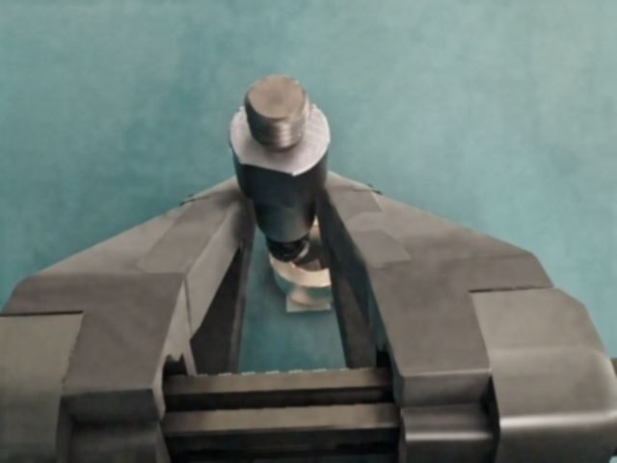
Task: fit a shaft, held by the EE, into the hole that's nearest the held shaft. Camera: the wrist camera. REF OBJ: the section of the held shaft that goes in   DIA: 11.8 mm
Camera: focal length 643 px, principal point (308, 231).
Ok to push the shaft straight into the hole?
Not yet. Swing the shaft's top 3 deg left and 11 deg away from the camera, pivoting on its leading end. Shift the shaft 7 mm right. Then guide it straight in.
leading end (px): (288, 245)
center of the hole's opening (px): (314, 247)
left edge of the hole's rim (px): (286, 252)
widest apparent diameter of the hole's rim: 55 px
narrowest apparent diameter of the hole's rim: 45 px
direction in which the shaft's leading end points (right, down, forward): [0.00, 0.42, 0.91]
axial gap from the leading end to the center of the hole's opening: 3 mm
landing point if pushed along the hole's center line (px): (289, 252)
